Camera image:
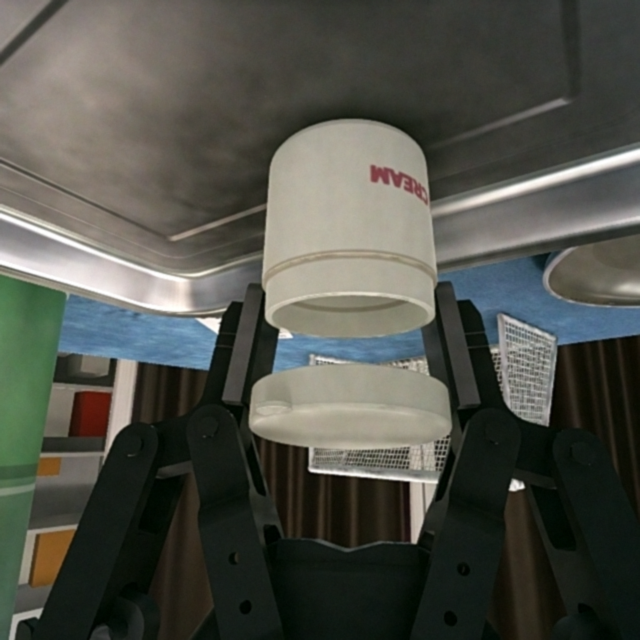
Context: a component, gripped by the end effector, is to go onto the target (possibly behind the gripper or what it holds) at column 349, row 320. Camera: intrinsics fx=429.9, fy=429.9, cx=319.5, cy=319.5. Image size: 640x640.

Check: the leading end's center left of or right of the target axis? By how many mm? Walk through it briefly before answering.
Leading end at (348,395), target at (349,320)
Gap along the axis ≈ 19.5 mm
Pushed straight on, it lands at (347,327)
Its miss has a component of 1.2 px left
Scale that way ≈ 3.58 px/mm
Offset = 1.2 / 3.58 = 0.3 mm
Answer: Left, 0.3 mm
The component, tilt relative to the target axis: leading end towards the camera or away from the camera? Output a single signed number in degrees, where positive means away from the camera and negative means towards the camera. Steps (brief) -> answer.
If it were straight, the component would be seen about 85° from end-on
It's seen about 74° from end-on
Its rear end leans 85 - 74 = 11° towards the camera, so its leading end points away from the camera
Answer: 11
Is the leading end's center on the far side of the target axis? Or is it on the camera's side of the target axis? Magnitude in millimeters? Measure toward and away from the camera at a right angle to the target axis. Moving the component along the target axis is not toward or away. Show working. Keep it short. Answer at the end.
Leading end at (348,395), target at (349,320)
Gap along the axis ≈ 19.5 mm
Pushed straight on, it lands at (347,327)
Its miss has a component of 7.5 px away from the camera
Scale that way ≈ 0.92 px/mm
Offset = 7.5 / 0.92 = 8.2 mm
Answer: Far side, 8.2 mm
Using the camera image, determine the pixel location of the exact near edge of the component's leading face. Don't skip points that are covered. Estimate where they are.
(348,362)
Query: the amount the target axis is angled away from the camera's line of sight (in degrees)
75°
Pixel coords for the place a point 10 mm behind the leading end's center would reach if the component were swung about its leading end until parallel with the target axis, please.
(349,433)
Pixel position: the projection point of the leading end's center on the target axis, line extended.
(349,392)
